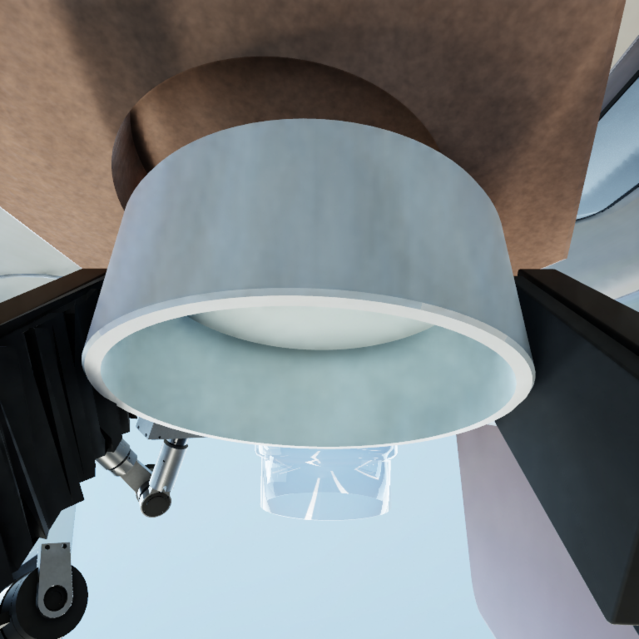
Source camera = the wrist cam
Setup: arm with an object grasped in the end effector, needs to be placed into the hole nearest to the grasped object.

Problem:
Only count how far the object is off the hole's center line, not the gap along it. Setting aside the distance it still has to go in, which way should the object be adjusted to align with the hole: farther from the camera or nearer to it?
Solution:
Farther
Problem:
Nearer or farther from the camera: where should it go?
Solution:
farther
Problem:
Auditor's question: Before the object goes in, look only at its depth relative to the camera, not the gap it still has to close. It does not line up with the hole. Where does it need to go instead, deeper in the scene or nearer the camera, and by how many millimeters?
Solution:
Deeper in the scene, 7.0 mm
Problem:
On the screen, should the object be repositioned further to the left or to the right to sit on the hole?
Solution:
It should be repositioned further to the left.
